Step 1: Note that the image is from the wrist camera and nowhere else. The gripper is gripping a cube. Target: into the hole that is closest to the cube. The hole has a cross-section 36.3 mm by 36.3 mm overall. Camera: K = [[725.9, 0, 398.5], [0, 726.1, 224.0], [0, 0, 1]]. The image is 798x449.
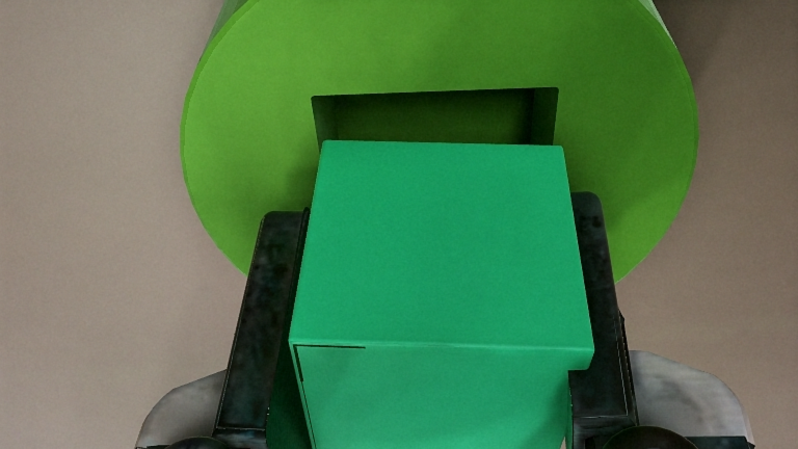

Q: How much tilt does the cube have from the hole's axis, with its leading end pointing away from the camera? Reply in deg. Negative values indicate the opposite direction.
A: -5.0
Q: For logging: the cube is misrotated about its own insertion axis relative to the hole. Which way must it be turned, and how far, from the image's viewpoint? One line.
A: counterclockwise 2.7 degrees
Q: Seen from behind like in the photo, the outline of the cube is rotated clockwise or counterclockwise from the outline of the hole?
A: clockwise
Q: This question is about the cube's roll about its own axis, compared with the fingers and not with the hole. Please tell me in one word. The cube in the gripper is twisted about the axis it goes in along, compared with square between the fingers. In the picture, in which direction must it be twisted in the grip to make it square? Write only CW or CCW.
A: CCW
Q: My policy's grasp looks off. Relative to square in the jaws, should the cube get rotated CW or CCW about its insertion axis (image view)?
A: CCW
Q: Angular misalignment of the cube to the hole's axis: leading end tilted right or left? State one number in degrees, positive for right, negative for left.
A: 1.9
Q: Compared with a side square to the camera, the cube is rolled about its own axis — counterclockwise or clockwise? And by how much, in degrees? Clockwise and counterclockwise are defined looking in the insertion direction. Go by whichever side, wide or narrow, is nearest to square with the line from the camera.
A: Clockwise, 1.3°
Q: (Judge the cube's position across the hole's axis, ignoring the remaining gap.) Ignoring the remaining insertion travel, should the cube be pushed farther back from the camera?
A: No.
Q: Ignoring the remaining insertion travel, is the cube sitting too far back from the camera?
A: Yes.
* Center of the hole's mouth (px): x=436, y=186
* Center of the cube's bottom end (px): x=438, y=222
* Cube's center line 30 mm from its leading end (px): x=436, y=384
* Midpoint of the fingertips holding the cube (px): x=443, y=242
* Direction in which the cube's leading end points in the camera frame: [0.05, -0.74, 0.67]
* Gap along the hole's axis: 0.003 m
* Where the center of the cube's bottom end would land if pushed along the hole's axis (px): x=438, y=209
